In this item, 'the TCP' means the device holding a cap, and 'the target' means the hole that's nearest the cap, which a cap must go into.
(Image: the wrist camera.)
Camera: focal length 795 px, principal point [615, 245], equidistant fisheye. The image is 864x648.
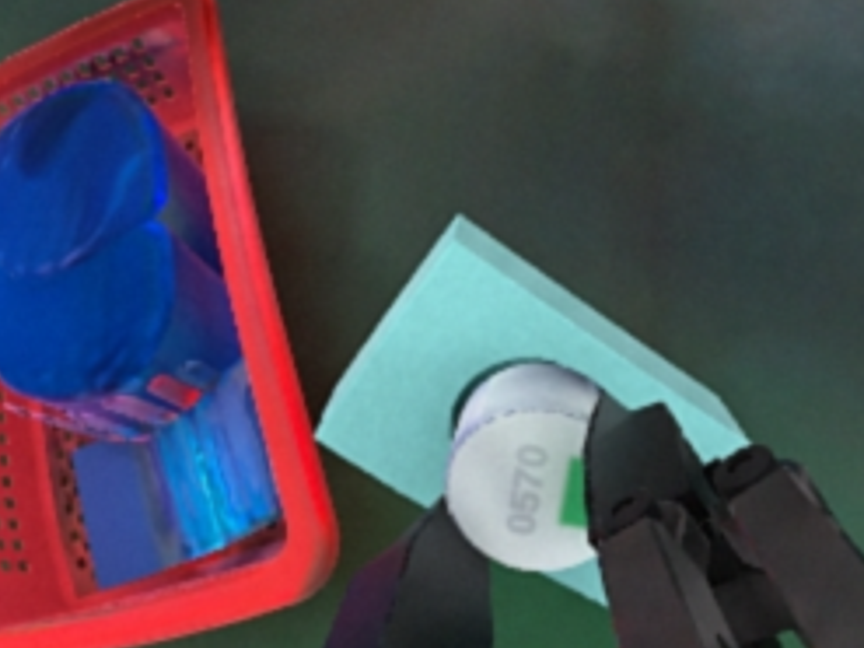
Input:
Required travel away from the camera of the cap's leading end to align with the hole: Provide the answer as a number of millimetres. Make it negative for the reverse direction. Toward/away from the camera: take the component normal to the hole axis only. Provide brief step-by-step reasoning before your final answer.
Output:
Leading end at [541, 441], hole at [527, 430]
Gap along the axis ≈ 24.3 mm
Pushed straight in, it lands at [533, 392]
Its miss has a component of 37.1 px towards the camera
Scale that way ≈ 4.1 px/mm
Offset = 37.1 / 4.1 = 9.0 mm
Answer: 9.0
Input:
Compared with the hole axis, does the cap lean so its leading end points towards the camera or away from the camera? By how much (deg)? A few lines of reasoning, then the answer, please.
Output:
If it were straight, the cap would be seen about 27° from end-on
It's seen about 25° from end-on
Its back end leans 27 - 25 = 2° towards the camera, so its leading end points away from the camera
Answer: 2° away
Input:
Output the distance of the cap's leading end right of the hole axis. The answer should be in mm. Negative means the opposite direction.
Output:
2.7
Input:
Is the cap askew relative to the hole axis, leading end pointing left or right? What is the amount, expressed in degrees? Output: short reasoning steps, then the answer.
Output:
Leading end at [541, 441]
20 mm back along its center line: [536, 490]
If it were straight, that would be at [550, 494]
The difference has a component of 12.6 px left
At about 5.96 px/mm, that's 12.6 / 5.96 = 2.1 mm
Its back end leans asin(2.1 / 20) = 6° that way, so its leading end points right
Answer: 6° right
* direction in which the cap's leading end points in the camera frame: [-0.05, -0.18, 0.98]
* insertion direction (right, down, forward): [-0.16, -0.22, 0.96]
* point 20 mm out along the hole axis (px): [532, 473]
